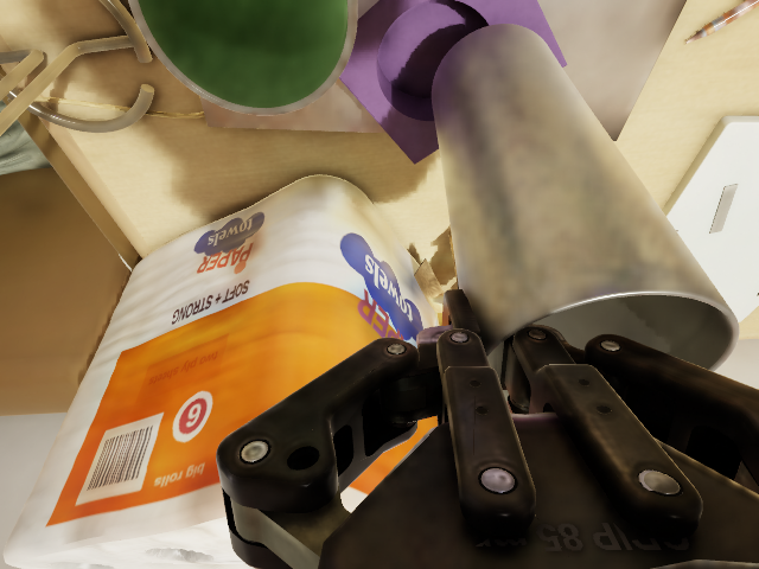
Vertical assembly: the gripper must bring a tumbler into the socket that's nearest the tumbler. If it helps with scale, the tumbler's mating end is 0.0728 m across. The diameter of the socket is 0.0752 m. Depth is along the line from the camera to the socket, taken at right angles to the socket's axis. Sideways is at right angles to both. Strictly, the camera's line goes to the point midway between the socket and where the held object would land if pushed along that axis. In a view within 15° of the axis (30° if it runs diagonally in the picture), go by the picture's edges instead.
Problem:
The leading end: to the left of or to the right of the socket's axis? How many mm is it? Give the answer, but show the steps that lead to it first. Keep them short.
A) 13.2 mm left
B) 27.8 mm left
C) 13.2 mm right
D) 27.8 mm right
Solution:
Leading end at (491, 87), socket at (436, 66)
Gap along the axis ≈ 25.0 mm
Pushed straight in, it lands at (484, 68)
Its miss has a component of 46.1 px to the right
Scale that way ≈ 1.66 px/mm
Offset = 46.1 / 1.66 = 27.8 mm
So: D

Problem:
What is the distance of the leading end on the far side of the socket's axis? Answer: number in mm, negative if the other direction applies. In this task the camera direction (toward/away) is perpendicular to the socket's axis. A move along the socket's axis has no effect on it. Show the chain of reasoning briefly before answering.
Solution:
Leading end at (491, 87), socket at (436, 66)
Gap along the axis ≈ 25.0 mm
Pushed straight in, it lands at (484, 68)
Its miss has a component of 20.9 px further from the camera
Scale that way ≈ 1.53 px/mm
Offset = 20.9 / 1.53 = 13.7 mm
So: 13.7

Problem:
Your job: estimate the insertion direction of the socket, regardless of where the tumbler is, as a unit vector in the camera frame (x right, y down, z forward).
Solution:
[-0.02, -0.76, 0.64]

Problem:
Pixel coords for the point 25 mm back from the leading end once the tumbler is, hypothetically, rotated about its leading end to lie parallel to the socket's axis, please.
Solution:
(499, 109)
